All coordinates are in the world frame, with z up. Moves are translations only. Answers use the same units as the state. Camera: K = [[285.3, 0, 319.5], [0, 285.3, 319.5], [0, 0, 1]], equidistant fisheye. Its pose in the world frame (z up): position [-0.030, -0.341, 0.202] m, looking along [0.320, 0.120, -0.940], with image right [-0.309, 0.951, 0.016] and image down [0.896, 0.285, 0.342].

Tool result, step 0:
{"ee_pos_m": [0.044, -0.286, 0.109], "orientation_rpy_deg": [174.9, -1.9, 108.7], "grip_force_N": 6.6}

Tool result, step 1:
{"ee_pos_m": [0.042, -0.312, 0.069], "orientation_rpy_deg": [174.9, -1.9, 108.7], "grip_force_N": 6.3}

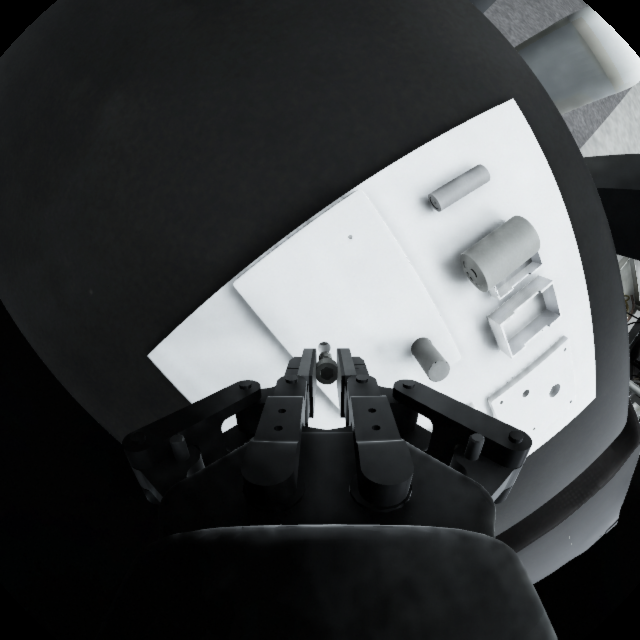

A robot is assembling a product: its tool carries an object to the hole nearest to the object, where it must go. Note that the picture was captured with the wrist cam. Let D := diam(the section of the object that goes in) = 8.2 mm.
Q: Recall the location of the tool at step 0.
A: [0.044, -0.286, 0.109]
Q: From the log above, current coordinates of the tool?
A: [0.042, -0.312, 0.069]
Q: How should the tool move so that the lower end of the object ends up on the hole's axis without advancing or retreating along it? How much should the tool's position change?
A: [0.004, 0.001, 0.000]
